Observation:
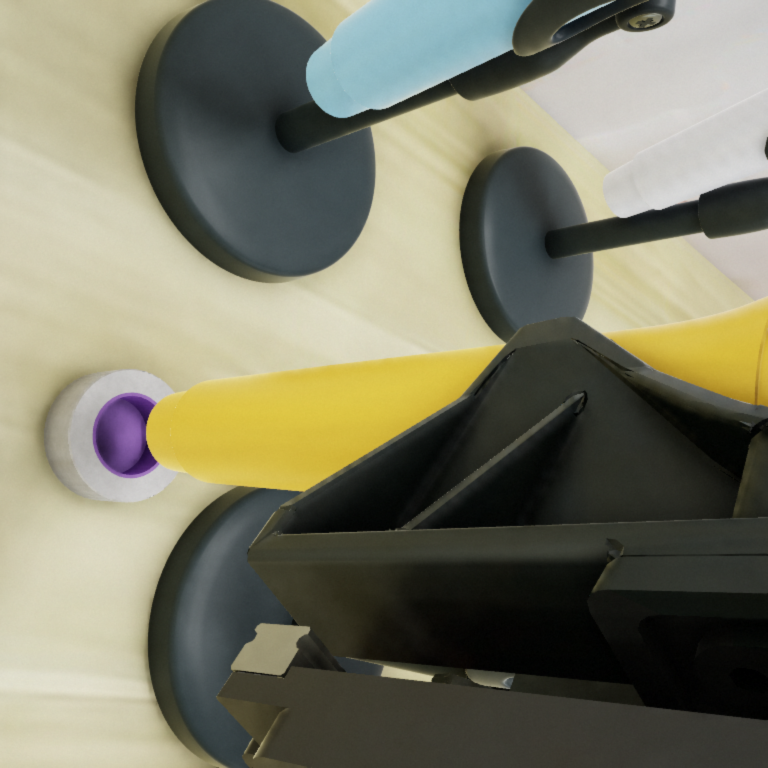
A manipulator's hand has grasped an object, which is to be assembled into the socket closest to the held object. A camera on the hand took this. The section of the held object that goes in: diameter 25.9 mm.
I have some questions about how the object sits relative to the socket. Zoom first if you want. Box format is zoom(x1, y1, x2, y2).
zoom(50, 240, 440, 630)
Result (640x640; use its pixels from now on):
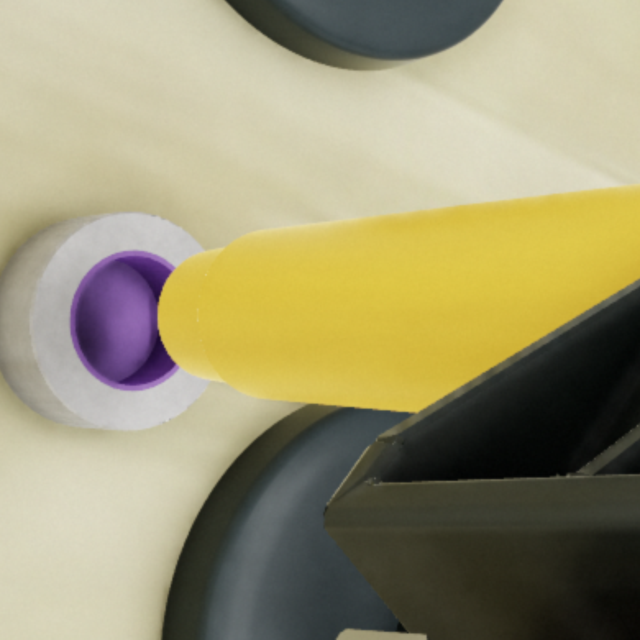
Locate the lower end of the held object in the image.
[213, 314]
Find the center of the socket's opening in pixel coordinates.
[135, 320]
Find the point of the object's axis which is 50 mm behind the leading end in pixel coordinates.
[380, 312]
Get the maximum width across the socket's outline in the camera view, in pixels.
130 px
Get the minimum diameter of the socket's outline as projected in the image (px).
116 px
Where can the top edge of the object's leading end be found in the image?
[212, 250]
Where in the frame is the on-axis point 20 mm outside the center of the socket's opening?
[188, 318]
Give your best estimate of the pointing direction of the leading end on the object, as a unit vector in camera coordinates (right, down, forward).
[-0.71, 0.05, 0.70]
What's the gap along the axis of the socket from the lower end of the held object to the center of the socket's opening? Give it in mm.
32.9 mm
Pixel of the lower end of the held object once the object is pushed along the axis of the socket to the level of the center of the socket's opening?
[123, 317]
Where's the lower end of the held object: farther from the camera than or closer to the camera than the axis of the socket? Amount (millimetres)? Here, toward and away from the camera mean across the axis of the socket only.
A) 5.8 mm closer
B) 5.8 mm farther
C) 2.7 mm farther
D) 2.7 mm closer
D
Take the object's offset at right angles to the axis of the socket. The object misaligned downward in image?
No
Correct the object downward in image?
Yes
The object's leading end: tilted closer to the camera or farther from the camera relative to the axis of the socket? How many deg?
farther, 1.0°
